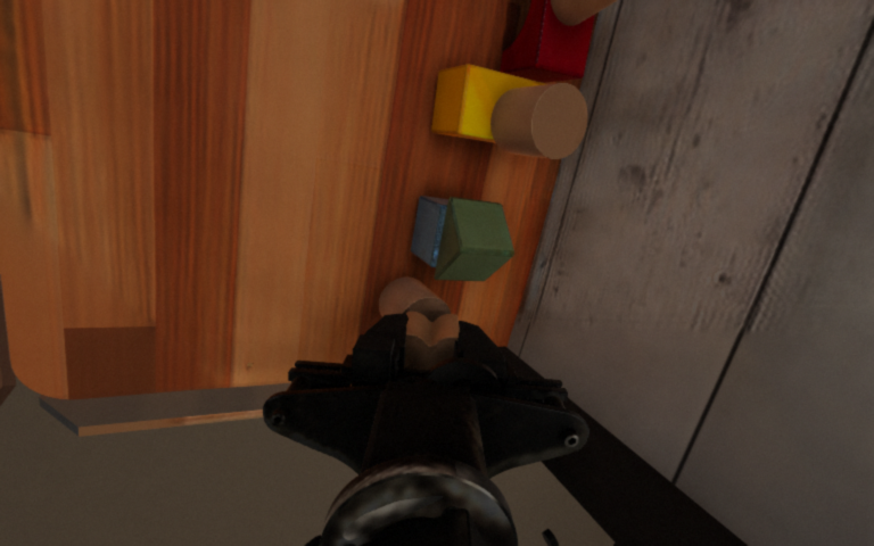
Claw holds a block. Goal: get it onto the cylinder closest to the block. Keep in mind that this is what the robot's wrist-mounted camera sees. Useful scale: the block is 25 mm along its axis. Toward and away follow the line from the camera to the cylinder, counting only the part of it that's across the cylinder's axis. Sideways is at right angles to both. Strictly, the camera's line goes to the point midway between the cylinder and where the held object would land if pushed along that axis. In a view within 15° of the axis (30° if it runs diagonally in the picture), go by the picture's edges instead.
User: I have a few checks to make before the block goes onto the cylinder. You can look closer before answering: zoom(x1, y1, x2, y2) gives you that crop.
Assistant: zoom(360, 250, 500, 390)
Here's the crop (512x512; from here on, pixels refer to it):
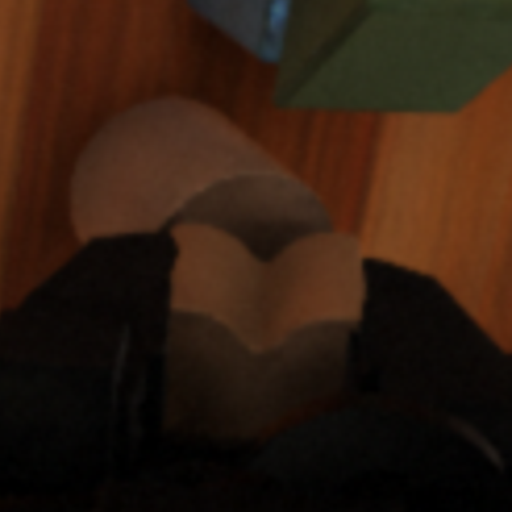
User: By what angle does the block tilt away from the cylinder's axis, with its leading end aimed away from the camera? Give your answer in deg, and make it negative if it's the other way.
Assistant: 19
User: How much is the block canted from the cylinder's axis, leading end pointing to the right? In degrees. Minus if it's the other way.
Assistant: 18
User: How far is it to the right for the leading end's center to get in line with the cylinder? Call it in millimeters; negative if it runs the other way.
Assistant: 2.1
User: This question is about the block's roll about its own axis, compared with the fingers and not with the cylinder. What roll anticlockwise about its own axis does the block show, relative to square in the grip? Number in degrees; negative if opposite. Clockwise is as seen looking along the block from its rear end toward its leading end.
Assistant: 1
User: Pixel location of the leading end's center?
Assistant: [260, 314]
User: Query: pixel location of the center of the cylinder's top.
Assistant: [241, 271]
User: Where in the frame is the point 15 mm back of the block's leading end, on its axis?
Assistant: [257, 368]
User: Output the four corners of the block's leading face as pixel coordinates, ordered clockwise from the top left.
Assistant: [170, 220], [361, 232], [346, 404], [162, 393]
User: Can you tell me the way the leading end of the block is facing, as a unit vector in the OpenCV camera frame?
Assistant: [0.00, -0.29, 0.96]
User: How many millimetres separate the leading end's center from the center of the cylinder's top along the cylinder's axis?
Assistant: 7.7 mm
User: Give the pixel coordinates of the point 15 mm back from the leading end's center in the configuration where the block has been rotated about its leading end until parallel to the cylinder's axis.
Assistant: [311, 369]
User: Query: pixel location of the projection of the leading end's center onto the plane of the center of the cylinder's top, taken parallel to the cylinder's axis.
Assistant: [236, 288]
